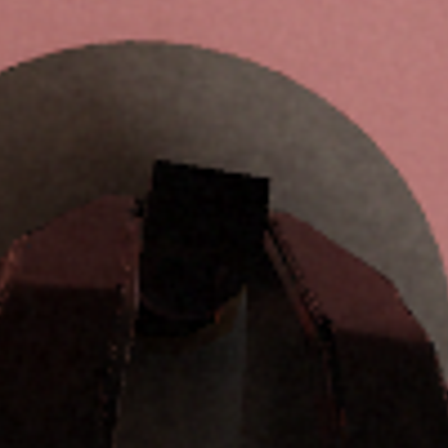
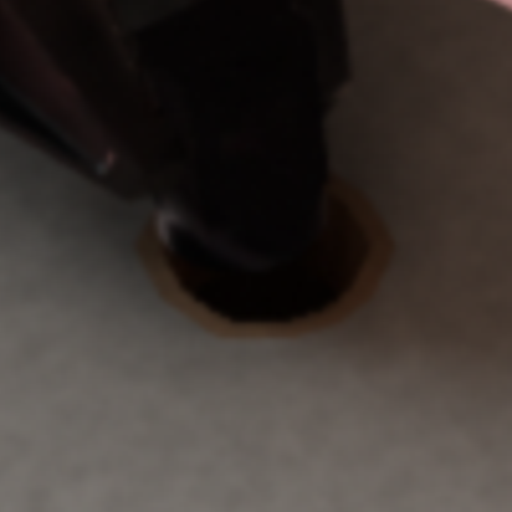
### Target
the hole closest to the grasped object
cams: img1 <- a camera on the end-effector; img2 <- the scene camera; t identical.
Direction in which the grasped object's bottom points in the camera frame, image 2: [0.02, 0.68, 0.73]
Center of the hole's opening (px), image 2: [265, 246]
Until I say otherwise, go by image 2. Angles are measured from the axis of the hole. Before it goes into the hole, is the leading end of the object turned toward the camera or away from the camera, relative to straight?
toward
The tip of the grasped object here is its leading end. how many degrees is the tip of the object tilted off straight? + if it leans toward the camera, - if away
+6°
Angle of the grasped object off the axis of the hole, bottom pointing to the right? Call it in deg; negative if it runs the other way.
5
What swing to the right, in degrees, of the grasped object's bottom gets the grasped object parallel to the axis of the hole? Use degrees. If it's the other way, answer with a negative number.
-5
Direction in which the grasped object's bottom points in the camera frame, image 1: [-0.18, 0.49, 0.86]
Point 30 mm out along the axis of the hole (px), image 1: [209, 105]
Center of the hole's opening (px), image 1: [163, 273]
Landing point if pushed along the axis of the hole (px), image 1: [179, 277]
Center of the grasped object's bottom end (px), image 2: [243, 221]
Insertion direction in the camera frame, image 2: [-0.08, 0.60, 0.80]
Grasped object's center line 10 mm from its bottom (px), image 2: [228, 105]
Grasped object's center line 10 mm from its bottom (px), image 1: [198, 230]
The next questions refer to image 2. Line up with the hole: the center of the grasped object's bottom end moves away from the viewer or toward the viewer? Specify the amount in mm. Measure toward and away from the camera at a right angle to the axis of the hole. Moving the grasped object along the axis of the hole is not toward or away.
0.8 mm away
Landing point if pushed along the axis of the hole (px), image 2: [243, 254]
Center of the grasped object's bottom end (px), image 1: [183, 263]
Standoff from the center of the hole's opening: 3.3 mm
